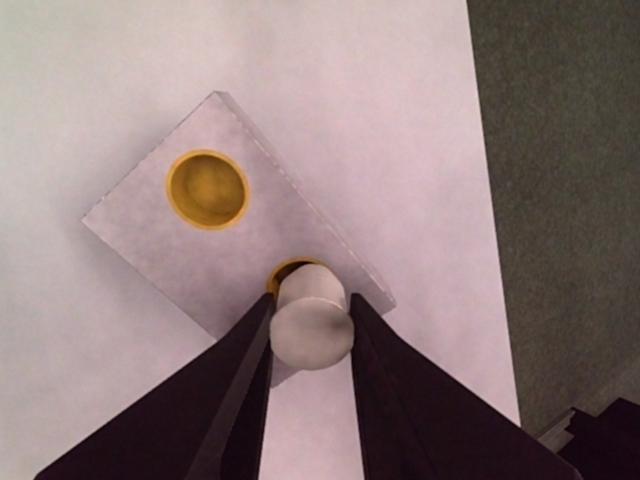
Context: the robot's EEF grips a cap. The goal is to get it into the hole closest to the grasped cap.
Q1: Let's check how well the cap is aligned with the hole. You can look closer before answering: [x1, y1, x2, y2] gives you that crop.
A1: [240, 210, 380, 350]
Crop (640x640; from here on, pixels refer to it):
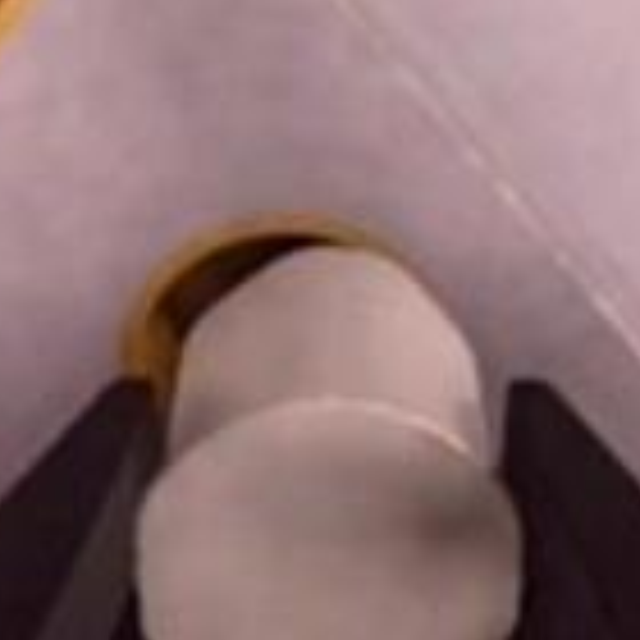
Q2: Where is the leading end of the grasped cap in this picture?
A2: (328, 381)
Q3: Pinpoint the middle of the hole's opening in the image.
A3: (286, 366)
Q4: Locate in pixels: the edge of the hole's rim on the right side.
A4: (434, 368)
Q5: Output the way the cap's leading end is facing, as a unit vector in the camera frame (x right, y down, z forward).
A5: [-0.02, -0.36, 0.93]
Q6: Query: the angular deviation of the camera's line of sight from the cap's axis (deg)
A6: 30
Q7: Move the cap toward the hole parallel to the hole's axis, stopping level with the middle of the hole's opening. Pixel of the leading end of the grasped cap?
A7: (328, 367)
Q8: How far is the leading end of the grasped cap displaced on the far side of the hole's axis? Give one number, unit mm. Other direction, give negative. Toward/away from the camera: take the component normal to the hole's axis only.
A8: 0
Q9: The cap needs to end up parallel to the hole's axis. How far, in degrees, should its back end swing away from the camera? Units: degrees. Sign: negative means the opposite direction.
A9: +1
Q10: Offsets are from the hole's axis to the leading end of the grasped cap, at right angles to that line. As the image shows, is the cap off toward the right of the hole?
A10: Yes
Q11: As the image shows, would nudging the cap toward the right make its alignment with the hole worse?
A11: Yes
